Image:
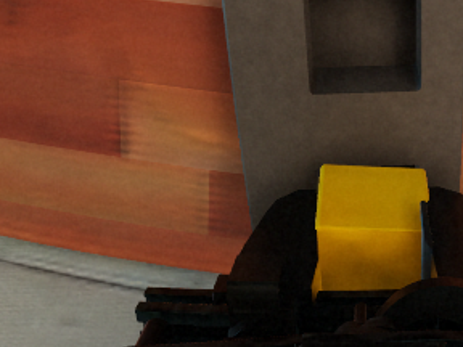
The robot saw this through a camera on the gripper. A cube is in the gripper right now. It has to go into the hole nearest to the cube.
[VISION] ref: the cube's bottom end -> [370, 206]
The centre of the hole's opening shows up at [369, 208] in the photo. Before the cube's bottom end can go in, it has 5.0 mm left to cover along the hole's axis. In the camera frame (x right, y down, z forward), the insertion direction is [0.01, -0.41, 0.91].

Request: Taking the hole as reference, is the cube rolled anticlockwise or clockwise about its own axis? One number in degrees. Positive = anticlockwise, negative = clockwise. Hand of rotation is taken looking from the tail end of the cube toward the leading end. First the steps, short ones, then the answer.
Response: Across its leading end, its midline runs from [319, 204] to [420, 208]
Matched to the hole, that would run from [319, 208] to [420, 205]
So it's rolled about 5° clockwise
=> -5

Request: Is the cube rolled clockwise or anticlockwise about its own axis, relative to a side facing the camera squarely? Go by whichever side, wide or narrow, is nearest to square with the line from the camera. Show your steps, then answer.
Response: Across its leading end, its midline runs from [319, 204] to [420, 208]
Square to the camera, that would run from [319, 207] to [420, 205]
So it's rolled about 5° clockwise
=> clockwise

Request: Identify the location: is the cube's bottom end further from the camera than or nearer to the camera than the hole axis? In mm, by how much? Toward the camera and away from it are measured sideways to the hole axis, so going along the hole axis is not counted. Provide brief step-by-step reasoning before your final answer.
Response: Leading end at [370, 206], hole at [369, 208]
Gap along the axis ≈ 5.0 mm
Pushed straight in, it lands at [369, 196]
Its miss has a component of 12.2 px nearer to the camera
Scale that way ≈ 2.79 px/mm
Offset = 12.2 / 2.79 = 4.4 mm
=> nearer, 4.4 mm

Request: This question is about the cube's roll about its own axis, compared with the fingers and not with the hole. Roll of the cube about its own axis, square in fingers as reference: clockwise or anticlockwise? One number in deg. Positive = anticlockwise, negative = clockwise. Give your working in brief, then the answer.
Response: Across its leading end, its midline runs from [319, 204] to [420, 208]
Square in the fingers, that would run from [319, 208] to [420, 205]
So it's rolled about 5° clockwise
=> -5
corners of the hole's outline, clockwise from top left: [315, 168], [420, 164], [418, 245], [321, 248]
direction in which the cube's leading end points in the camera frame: [0.02, -0.42, 0.91]
